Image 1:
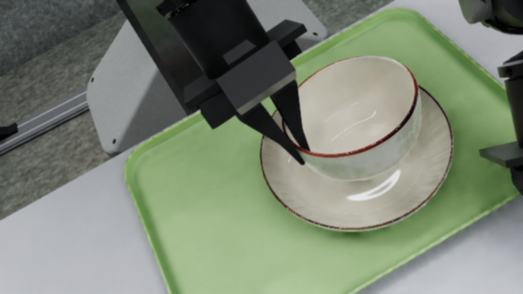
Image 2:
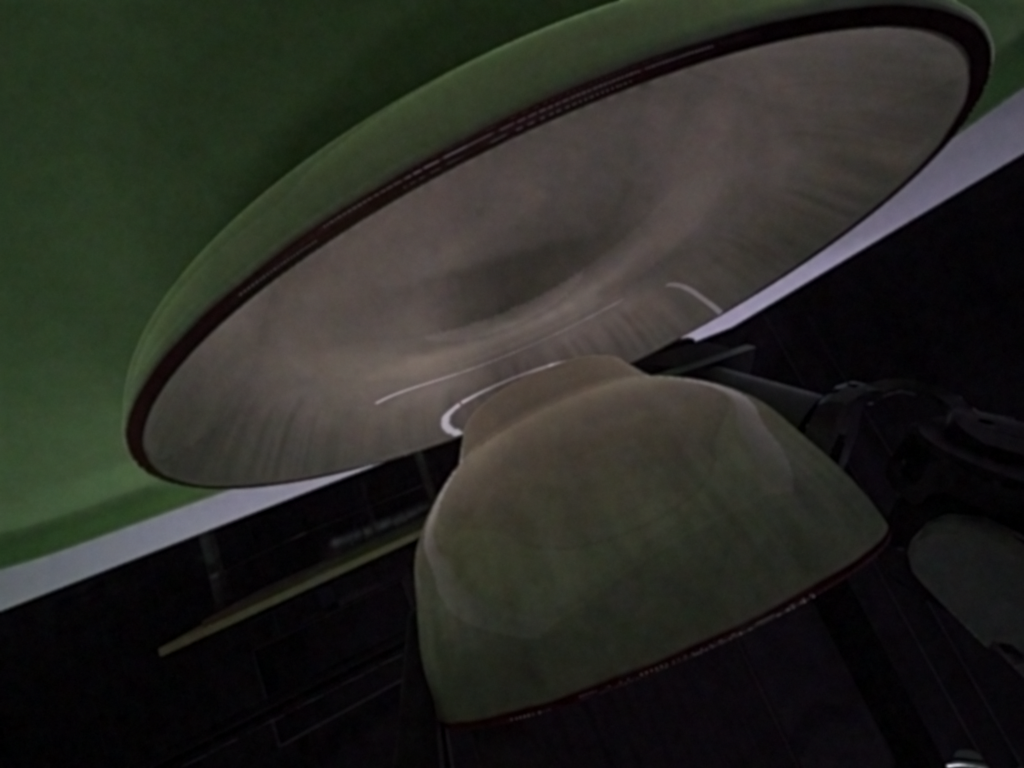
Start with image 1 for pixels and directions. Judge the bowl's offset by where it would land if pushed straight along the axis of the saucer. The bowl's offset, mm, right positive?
12.4 mm
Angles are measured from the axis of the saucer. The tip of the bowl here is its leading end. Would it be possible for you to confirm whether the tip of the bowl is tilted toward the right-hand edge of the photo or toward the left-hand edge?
It is tilted toward the right-hand edge.
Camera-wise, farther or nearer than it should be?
Nearer
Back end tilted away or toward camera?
away
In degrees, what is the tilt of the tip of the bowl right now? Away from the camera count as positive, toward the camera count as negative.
-11°
